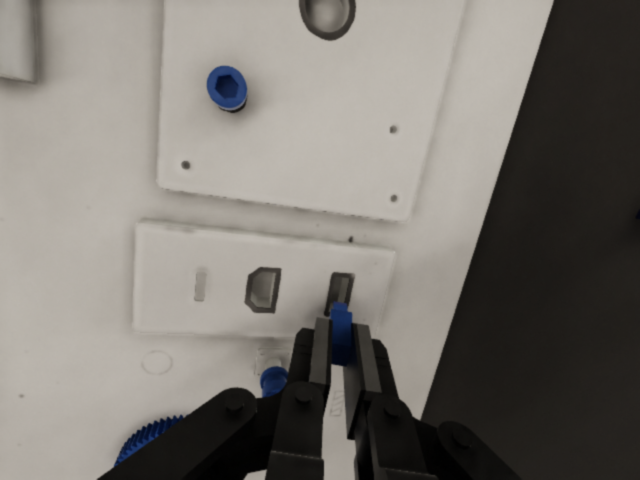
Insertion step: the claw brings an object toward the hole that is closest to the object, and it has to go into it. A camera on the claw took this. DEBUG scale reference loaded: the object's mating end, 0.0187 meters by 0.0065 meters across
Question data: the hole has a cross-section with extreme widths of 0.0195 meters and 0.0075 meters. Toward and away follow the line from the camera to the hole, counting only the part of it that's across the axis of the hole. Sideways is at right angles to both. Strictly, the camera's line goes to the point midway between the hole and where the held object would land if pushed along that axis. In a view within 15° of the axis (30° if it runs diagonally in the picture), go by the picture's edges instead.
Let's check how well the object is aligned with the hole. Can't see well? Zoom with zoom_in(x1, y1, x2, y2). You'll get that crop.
zoom_in(290, 250, 400, 360)
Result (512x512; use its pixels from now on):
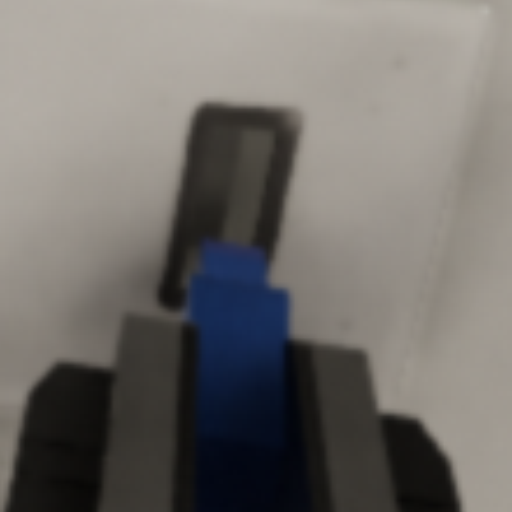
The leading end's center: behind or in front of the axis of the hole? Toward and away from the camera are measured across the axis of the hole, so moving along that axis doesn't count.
behind
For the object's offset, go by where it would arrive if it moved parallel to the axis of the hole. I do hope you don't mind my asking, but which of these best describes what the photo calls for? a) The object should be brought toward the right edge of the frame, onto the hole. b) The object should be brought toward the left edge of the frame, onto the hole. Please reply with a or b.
a
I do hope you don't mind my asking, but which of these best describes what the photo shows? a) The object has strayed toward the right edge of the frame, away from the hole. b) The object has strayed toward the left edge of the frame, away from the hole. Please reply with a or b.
b
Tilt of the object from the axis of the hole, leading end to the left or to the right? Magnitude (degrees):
right, 12°
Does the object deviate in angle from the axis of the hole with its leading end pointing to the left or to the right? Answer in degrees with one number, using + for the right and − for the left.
12
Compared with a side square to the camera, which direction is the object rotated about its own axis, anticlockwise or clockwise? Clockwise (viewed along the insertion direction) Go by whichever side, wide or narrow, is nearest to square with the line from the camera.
clockwise
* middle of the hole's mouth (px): (229, 211)
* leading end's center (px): (216, 323)
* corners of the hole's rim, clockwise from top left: (213, 124), (281, 130), (245, 296), (178, 292)
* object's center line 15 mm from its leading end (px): (221, 410)
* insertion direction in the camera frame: [-0.20, -0.29, 0.94]
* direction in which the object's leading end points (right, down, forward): [0.02, -0.30, 0.96]
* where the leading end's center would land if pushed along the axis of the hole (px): (199, 287)
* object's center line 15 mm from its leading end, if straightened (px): (257, 408)
